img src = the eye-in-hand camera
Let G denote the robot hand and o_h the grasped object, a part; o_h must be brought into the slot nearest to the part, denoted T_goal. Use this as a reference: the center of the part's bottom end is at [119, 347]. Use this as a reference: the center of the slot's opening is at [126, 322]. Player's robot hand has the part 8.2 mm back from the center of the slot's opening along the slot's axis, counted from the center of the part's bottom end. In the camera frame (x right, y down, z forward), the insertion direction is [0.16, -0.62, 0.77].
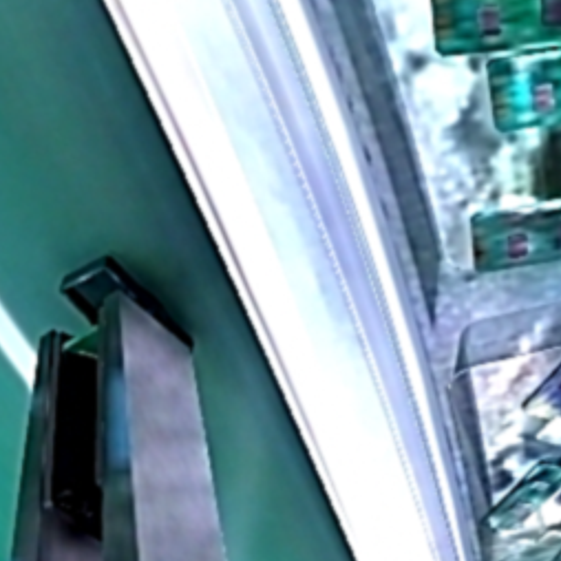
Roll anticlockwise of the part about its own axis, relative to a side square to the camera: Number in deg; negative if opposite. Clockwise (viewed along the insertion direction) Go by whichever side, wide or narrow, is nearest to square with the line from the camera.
32
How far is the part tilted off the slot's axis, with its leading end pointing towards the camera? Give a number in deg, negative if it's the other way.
13
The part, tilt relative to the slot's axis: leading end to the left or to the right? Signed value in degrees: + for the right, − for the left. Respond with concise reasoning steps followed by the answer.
Leading end at [119, 347]
10 mm back along its center line: [131, 387]
If it were straight, that would be at [110, 381]
The difference has a component of 21.8 px to the right
At about 4.59 px/mm, that's 21.8 / 4.59 = 4.7 mm
Its back end leans asin(4.7 / 10) = 28° that way, so its leading end points to the left
=> -28
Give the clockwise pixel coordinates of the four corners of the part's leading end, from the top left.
[60, 345], [98, 323], [173, 348], [137, 368]
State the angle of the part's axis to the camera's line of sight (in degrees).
66
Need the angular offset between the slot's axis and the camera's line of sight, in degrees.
48
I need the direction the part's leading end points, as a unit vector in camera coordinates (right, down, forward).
[-0.28, -0.81, 0.52]
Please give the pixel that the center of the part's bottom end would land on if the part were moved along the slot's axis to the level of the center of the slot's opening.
[126, 321]
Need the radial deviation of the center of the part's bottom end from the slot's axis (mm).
0.3
